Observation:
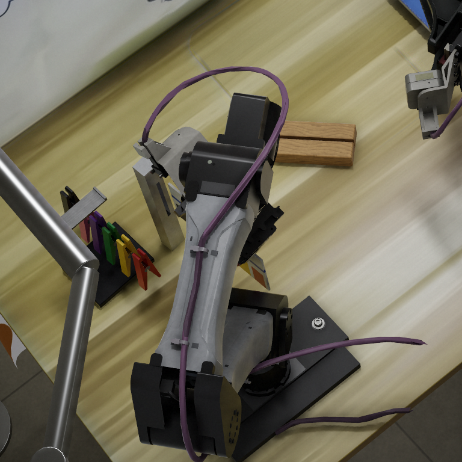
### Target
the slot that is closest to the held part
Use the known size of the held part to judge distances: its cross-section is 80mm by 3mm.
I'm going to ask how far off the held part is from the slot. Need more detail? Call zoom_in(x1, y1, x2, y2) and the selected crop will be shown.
zoom_in(110, 150, 300, 340)
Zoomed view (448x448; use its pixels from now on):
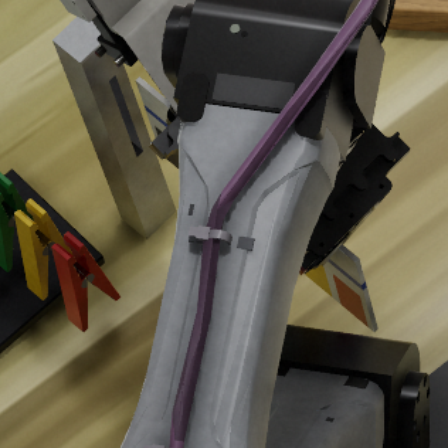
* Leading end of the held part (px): [150, 116]
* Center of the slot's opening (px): [126, 116]
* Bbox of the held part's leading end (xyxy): [135, 76, 164, 154]
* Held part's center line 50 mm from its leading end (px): [220, 174]
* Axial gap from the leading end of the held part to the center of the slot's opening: 15.9 mm
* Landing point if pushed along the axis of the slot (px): [128, 98]
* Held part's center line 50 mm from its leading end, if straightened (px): [220, 173]
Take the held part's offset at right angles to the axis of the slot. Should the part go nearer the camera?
No
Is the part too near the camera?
Yes
